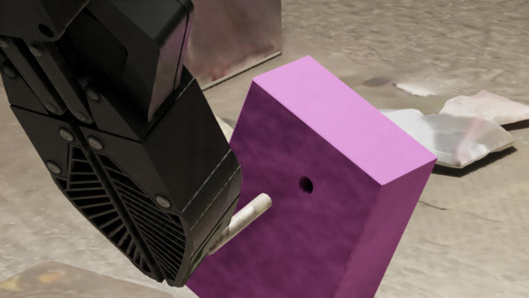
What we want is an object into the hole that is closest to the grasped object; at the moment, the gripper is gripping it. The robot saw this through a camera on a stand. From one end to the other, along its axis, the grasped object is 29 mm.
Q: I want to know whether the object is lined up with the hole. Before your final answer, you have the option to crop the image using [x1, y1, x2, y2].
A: [200, 130, 360, 290]
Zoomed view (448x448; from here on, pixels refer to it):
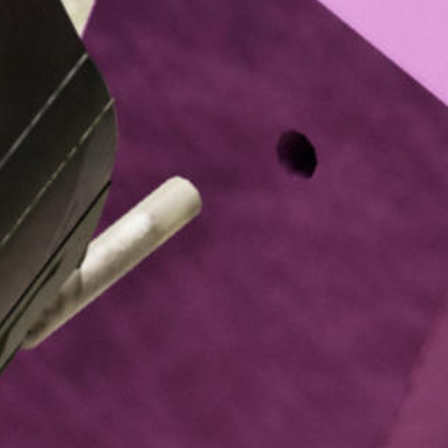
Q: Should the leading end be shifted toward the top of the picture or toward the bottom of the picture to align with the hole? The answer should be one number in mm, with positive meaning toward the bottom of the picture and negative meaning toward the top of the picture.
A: 1.3
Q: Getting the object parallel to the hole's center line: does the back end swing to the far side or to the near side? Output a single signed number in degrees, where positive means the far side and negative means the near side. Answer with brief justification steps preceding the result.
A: If it were straight, the object would be seen about 46° from end-on
It's seen about 52° from end-on
Its back end leans 52 - 46 = 6° to the far side, so its leading end points to the near side
Answer: -6
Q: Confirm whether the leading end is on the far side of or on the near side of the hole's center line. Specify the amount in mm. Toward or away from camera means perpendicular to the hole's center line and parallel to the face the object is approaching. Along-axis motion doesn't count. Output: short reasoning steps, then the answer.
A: Leading end at (184, 196), hole at (296, 155)
Gap along the axis ≈ 16.6 mm
Pushed straight in, it lands at (280, 150)
Its miss has a component of 12.5 px to the far side
Scale that way ≈ 6.37 px/mm
Offset = 12.5 / 6.37 = 2.0 mm
Answer: Far side, 2.0 mm
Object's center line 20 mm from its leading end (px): (70, 287)
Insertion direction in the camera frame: [0.65, -0.29, 0.70]
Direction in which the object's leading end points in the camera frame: [0.61, -0.47, 0.63]
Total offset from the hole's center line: 2.4 mm
